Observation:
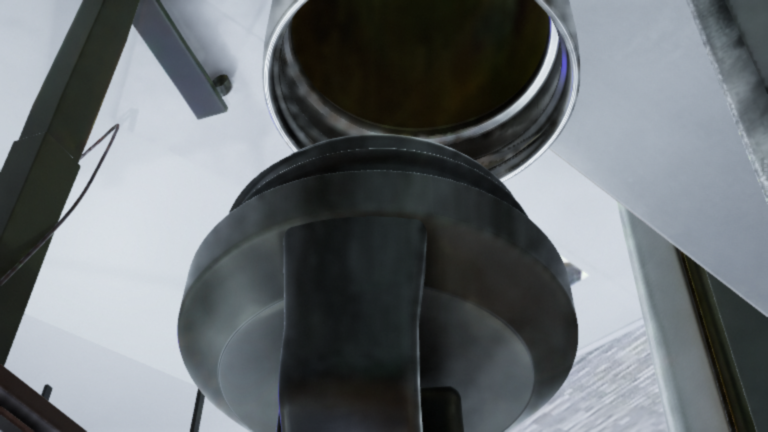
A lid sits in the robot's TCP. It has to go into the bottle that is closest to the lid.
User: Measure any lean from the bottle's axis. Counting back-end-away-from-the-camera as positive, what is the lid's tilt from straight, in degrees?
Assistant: -4 degrees

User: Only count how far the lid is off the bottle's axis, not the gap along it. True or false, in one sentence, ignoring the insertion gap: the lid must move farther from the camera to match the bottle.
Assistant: False, it must not move farther from the camera.

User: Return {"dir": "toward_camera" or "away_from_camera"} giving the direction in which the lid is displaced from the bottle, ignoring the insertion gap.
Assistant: {"dir": "away_from_camera"}

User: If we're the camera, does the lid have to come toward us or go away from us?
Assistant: toward us

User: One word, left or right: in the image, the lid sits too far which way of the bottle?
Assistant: left

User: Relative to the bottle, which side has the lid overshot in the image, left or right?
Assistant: Left
